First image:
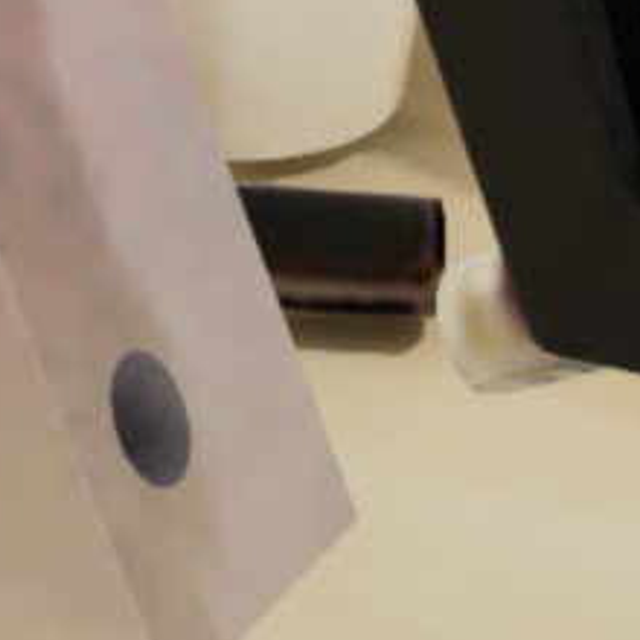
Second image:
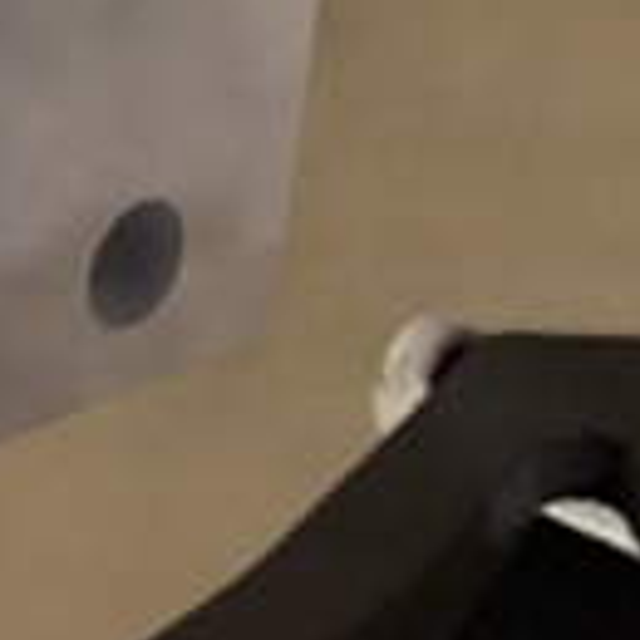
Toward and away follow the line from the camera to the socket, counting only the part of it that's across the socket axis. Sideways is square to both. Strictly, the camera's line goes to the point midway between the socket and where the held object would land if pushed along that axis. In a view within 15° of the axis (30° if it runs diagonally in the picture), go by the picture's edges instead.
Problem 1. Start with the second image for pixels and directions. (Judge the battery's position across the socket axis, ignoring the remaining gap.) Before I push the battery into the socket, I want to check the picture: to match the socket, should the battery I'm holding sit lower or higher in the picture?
lower
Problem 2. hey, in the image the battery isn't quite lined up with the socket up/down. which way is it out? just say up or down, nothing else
up
